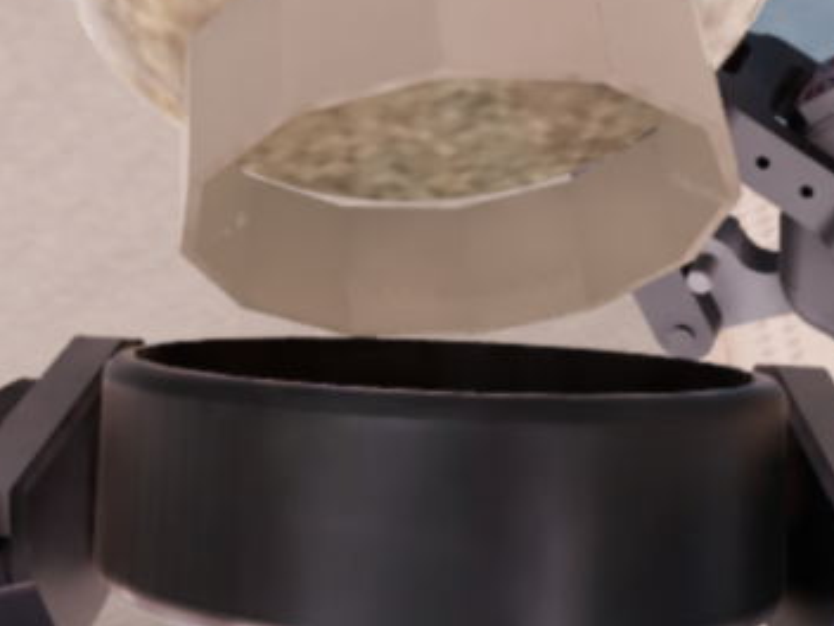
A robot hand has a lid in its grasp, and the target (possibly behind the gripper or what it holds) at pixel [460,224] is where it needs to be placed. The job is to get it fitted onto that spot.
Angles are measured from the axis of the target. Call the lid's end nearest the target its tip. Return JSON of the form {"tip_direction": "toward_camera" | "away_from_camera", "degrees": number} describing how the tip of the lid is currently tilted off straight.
{"tip_direction": "toward_camera", "degrees": 27}
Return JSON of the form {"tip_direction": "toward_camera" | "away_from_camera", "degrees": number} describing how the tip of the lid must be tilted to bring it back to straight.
{"tip_direction": "away_from_camera", "degrees": 27}
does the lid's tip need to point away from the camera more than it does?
yes
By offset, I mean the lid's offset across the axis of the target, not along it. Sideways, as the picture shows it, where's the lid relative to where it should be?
Too far left
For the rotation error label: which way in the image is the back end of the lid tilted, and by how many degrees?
Left, 8°
